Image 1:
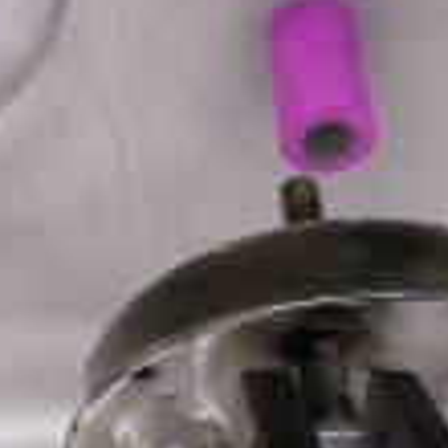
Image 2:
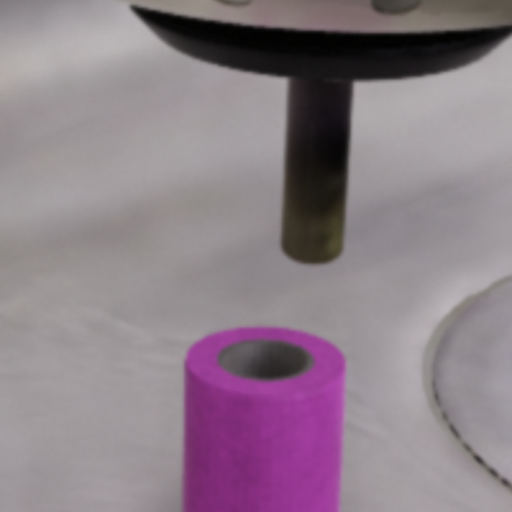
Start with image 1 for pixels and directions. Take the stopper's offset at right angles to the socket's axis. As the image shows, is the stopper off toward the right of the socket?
No
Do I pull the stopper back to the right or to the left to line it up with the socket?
right
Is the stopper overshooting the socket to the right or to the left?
left
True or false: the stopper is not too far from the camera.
True
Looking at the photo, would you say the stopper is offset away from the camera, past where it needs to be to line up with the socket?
No
